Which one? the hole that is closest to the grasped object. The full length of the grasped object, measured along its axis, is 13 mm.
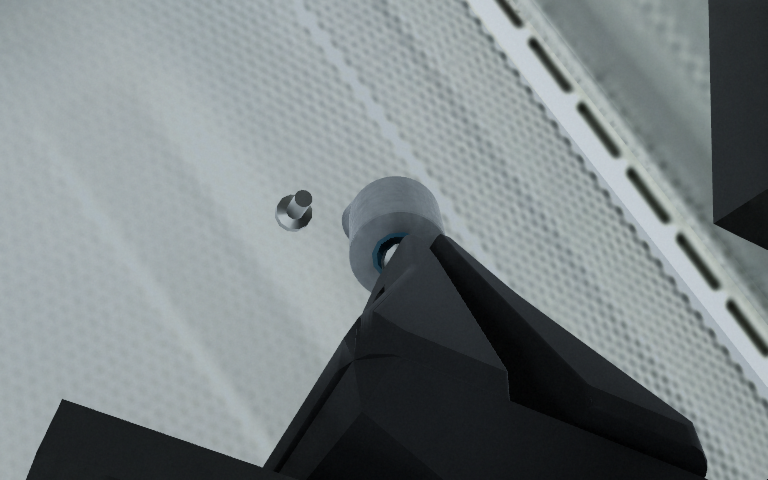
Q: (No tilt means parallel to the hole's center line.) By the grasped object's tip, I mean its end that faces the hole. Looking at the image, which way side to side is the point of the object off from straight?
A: Left

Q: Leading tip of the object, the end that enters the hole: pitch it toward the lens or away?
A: Toward the lens

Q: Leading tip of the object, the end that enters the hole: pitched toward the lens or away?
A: Away
